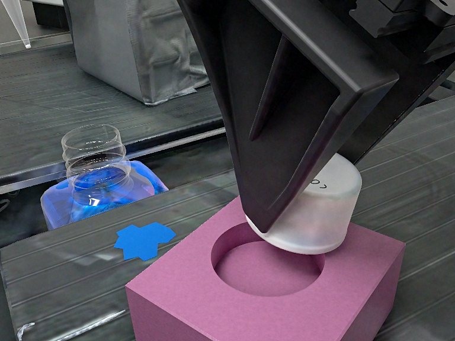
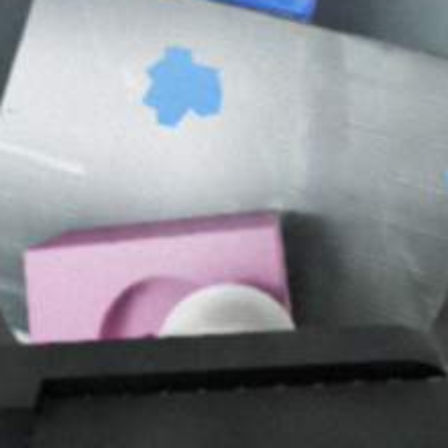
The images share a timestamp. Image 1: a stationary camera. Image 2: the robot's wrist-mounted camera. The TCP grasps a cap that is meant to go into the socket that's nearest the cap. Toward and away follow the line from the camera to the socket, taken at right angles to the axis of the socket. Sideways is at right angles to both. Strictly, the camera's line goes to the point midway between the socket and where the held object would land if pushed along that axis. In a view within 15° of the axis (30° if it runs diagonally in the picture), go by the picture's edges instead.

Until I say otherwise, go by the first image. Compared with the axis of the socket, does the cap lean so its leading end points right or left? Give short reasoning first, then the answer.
Leading end at (294, 219)
10 mm back along its center line: (301, 199)
If it were straight, that would be at (296, 199)
The difference has a component of 5.2 px right
At about 2.61 px/mm, that's 5.2 / 2.61 = 2.0 mm
Its back end leans asin(2.0 / 10) = 12° that way, so its leading end points left
Answer: left
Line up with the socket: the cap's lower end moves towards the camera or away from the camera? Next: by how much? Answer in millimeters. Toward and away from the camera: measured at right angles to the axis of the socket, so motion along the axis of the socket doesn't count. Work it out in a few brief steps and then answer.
The first image: leading end at (294, 219), socket at (267, 254)
The second image: leading end at (228, 352), socket at (167, 348)
Let g be the gap along the axis, d the offset away from the first image's camera, and s the offset to the right in the first image
s ≈ 10.2 mm
In the first image it looks 13.8 mm out along the axis: 0.75 g + 0.66 d - 0.02 s = 13.8
In the second image it looks -7.6 mm out along the axis: 0.4 g - 0.84 d + 0.37 s = -7.6
Solving: g = 4.8 mm, d = 15.8 mm
Answer: 15.8 mm towards
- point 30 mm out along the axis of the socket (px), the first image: (268, 188)
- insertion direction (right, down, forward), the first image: [0.03, 0.85, 0.53]
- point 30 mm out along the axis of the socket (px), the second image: (141, 397)
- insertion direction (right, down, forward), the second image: [0.11, 0.08, 0.99]
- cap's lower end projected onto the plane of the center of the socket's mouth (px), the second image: (229, 345)
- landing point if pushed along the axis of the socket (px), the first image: (294, 229)
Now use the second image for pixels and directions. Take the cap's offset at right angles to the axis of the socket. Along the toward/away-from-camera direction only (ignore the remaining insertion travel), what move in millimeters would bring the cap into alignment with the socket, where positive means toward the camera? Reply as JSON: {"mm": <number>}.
{"mm": -8.6}
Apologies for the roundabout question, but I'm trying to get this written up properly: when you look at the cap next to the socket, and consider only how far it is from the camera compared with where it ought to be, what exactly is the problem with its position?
It's too close to the camera
